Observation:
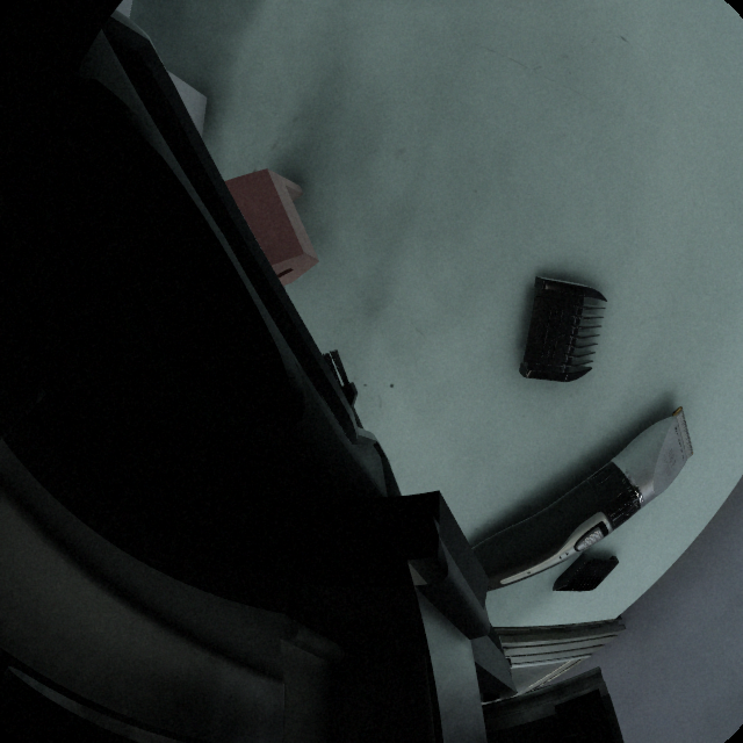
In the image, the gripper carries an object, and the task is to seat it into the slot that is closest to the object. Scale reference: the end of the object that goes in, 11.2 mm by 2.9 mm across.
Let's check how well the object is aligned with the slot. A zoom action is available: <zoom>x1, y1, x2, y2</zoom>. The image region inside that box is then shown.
<zoom>180, 240, 340, 400</zoom>
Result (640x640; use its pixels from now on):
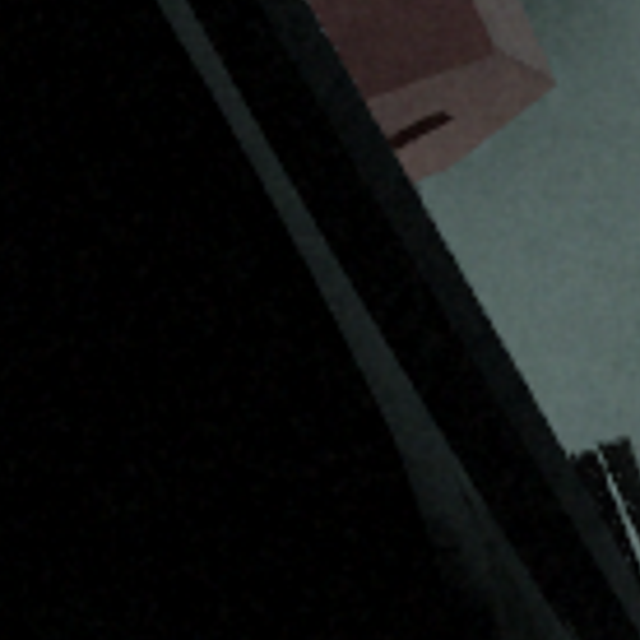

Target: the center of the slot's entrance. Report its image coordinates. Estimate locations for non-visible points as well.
(379, 151)

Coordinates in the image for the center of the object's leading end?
(565, 455)

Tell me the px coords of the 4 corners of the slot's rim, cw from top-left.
(303, 185), (437, 110), (457, 117), (327, 189)

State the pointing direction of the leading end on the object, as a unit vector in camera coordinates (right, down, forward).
[-0.39, -0.92, 0.01]

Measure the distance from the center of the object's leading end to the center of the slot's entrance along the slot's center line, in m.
0.0284 m

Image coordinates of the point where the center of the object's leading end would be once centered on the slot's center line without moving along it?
(520, 473)

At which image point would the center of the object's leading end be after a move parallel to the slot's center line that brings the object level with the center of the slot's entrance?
(433, 156)

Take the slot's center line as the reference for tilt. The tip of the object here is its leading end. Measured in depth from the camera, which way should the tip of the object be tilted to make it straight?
Toward the camera

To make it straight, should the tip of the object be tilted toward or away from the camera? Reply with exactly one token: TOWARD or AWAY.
TOWARD

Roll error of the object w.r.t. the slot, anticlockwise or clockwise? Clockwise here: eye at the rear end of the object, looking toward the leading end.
anticlockwise

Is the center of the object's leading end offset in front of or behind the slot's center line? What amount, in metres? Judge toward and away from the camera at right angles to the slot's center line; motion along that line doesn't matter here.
behind, 0.0088 m

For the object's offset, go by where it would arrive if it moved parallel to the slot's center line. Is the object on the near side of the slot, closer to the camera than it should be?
No
